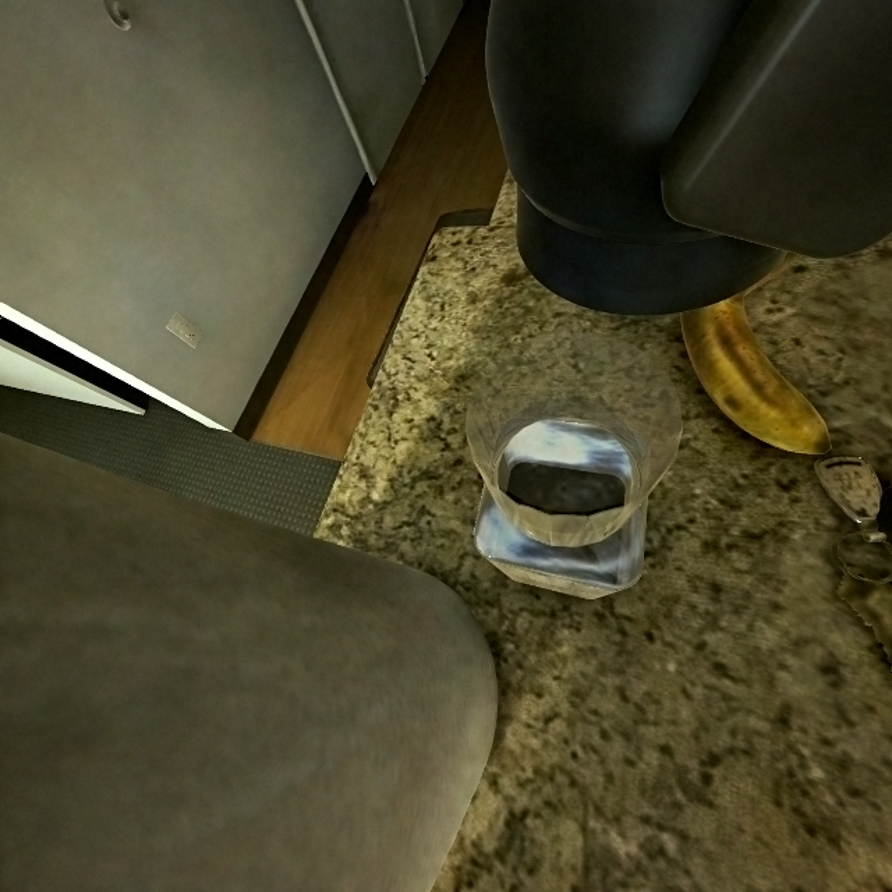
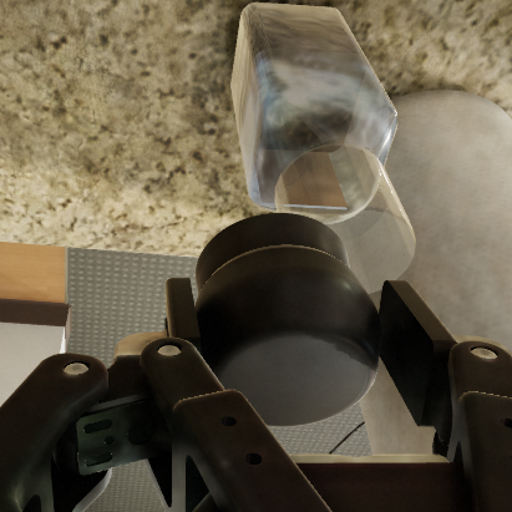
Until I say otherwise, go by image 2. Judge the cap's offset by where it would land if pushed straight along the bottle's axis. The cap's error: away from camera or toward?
Toward the camera.
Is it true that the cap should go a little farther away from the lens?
Yes
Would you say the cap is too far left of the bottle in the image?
Yes
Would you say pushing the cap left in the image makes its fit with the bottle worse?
Yes
